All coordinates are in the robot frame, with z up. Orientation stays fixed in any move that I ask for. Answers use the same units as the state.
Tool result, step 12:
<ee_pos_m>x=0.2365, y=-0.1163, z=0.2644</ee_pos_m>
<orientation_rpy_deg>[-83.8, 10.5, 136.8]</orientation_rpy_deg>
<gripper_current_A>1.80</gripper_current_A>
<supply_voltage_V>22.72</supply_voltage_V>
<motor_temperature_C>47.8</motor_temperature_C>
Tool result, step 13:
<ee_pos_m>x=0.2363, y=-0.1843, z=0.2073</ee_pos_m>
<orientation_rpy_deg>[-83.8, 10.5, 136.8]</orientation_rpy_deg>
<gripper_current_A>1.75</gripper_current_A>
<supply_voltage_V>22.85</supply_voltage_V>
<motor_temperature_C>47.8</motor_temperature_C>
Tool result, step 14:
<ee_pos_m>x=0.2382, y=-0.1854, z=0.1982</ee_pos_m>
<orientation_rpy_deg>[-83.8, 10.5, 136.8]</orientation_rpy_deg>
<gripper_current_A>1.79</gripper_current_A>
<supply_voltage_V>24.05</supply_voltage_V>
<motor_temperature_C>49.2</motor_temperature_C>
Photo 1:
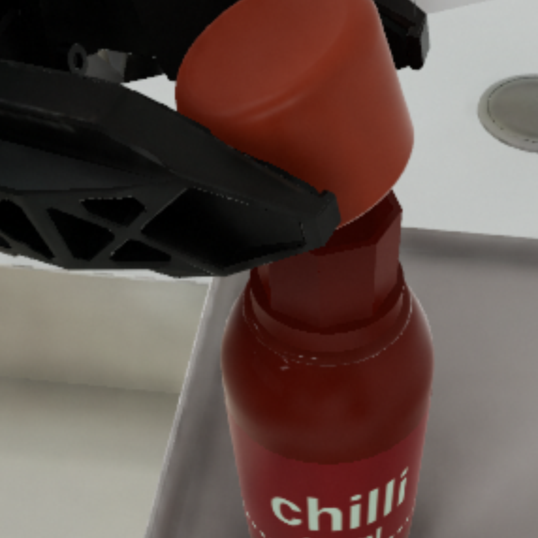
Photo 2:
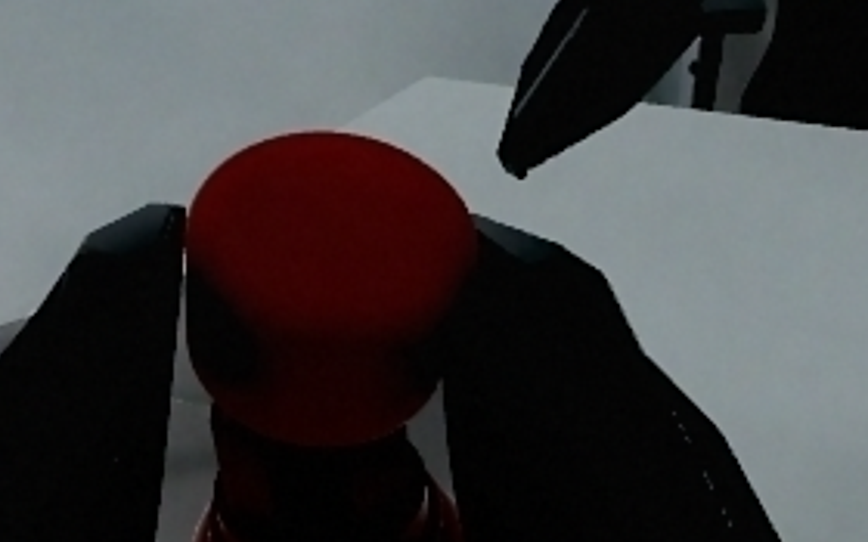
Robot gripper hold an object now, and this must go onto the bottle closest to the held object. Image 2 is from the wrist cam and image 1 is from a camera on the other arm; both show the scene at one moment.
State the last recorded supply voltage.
24.05 V
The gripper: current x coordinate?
0.2382 m
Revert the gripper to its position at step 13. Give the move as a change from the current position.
x=-0.0019, y=0.0011, z=0.0091
